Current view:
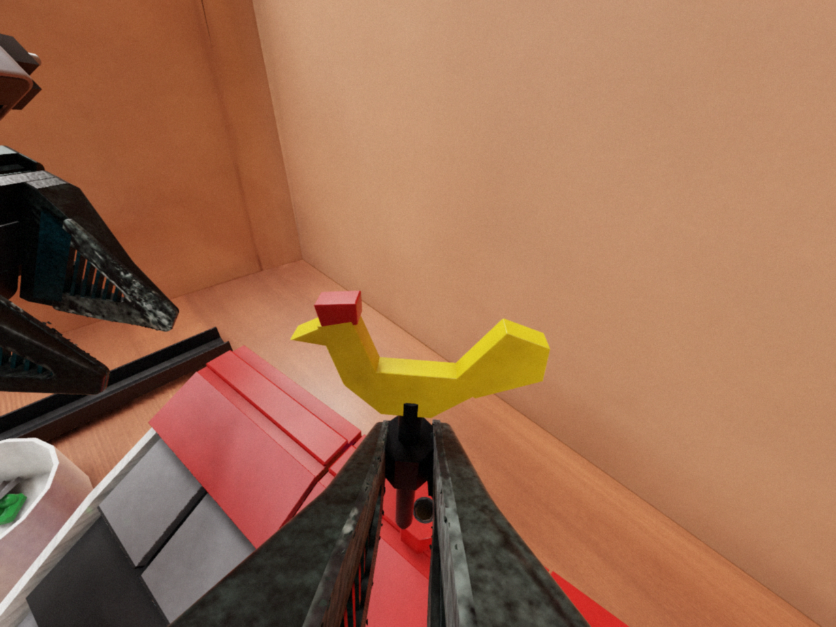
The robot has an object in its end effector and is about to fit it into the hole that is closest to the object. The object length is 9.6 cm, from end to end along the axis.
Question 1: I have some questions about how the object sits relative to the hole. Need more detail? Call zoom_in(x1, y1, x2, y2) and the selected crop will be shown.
zoom_in(300, 407, 520, 627)
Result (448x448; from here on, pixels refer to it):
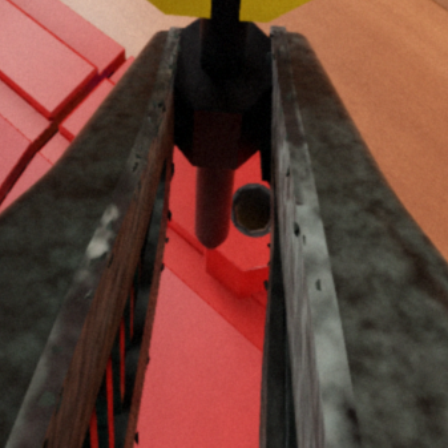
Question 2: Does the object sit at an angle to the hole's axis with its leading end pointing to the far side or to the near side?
Near side
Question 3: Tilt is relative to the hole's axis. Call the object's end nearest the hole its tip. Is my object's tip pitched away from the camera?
No.
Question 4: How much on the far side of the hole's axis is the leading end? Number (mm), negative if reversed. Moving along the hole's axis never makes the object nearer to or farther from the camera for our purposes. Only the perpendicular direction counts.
-16.9
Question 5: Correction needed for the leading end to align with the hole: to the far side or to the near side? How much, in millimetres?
16.9 mm to the far side
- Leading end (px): [211, 242]
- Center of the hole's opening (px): [254, 209]
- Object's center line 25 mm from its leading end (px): [215, 171]
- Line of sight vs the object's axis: 21 degrees
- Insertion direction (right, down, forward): [-0.05, 0.80, 0.60]
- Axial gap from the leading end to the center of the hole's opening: 25.9 mm
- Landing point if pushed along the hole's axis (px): [207, 295]
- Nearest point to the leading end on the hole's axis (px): [262, 151]
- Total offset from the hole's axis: 18.5 mm
